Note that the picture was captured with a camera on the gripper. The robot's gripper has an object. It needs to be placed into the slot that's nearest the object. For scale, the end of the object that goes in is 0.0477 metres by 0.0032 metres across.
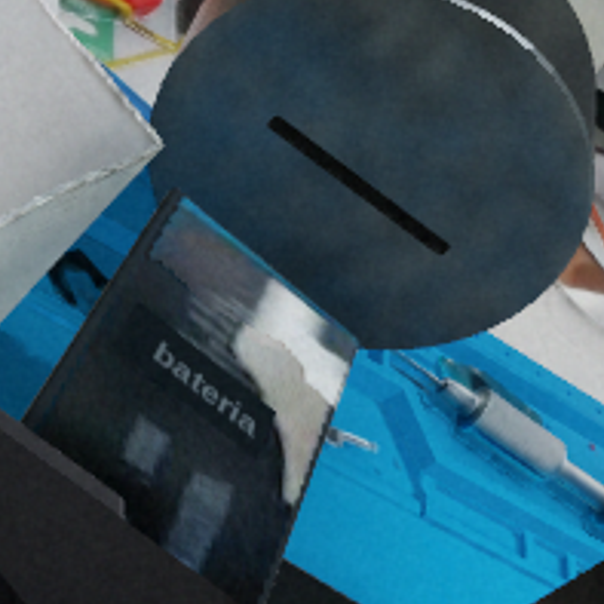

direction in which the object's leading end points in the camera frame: [0.32, -0.61, 0.73]
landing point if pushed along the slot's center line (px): (299, 165)
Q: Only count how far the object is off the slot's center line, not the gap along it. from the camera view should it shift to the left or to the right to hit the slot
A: to the right
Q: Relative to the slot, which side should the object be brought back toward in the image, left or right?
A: Right
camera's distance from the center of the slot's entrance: 25.8 cm
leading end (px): (266, 267)
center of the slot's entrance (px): (360, 187)
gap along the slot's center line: 34.4 mm
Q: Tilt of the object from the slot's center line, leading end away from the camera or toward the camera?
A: away
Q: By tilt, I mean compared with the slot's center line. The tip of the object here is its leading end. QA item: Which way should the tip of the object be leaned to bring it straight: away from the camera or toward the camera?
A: The tip should be leaned 2° toward the camera.
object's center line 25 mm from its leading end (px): (226, 348)
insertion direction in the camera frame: [0.24, -0.66, 0.71]
